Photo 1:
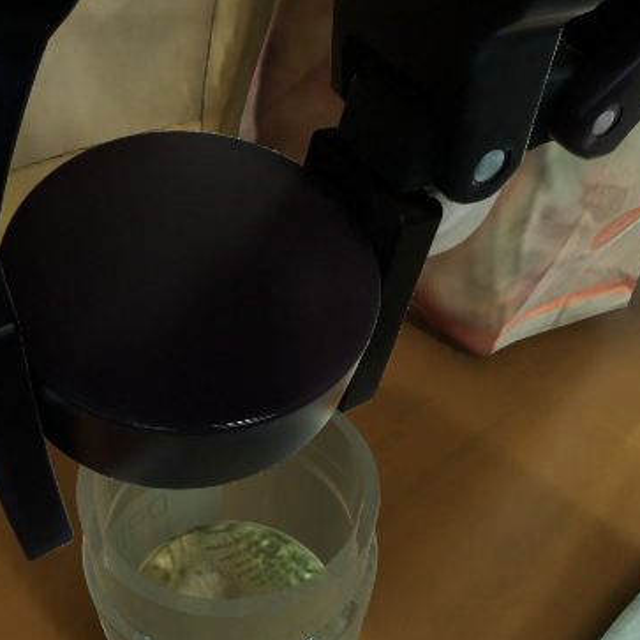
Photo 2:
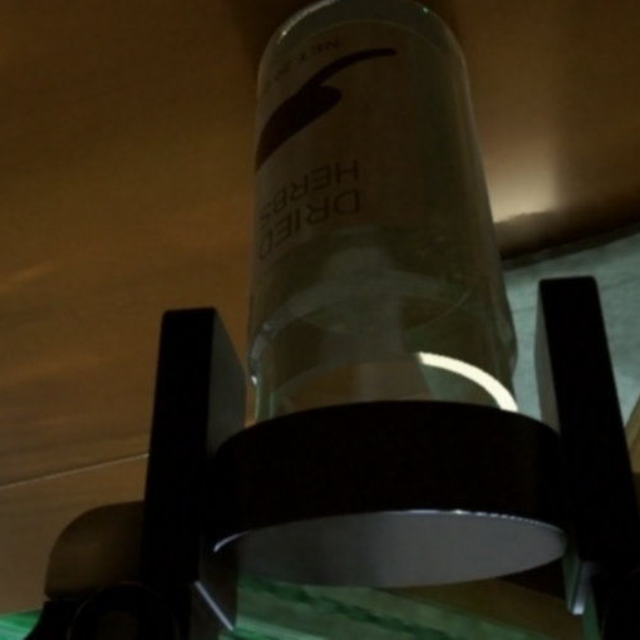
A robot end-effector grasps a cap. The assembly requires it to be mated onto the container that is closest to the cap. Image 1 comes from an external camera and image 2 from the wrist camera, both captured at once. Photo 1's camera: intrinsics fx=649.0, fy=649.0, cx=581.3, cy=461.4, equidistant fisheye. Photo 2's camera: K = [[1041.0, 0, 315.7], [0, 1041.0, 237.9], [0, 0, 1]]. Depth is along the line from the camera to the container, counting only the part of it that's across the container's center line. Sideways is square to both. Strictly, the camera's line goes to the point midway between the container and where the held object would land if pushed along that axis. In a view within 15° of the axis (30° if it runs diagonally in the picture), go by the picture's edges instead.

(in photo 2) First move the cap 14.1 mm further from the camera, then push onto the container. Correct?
No. Tilt the cap's back end 15.6 degrees nearer to the camera, pivoting on its leading end. Then make that move, and guide it straight on.
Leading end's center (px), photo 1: [182, 320]
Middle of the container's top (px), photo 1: [228, 475]
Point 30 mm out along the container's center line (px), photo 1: [240, 254]
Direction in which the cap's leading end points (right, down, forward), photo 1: [-0.55, 0.46, 0.70]
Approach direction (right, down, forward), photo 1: [-0.39, 0.67, 0.63]
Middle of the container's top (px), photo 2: [386, 433]
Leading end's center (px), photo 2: [387, 458]
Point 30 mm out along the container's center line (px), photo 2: [400, 635]
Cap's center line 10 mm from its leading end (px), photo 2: [391, 537]
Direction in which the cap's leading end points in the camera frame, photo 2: [-0.02, -0.88, 0.48]
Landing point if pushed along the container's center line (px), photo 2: [381, 375]
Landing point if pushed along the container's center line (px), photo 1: [182, 402]

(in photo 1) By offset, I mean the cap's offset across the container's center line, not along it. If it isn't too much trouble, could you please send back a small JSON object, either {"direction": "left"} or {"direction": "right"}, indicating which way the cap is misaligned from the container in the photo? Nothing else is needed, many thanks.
{"direction": "left"}

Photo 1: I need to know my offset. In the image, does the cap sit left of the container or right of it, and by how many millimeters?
Left of it, 5.8 mm
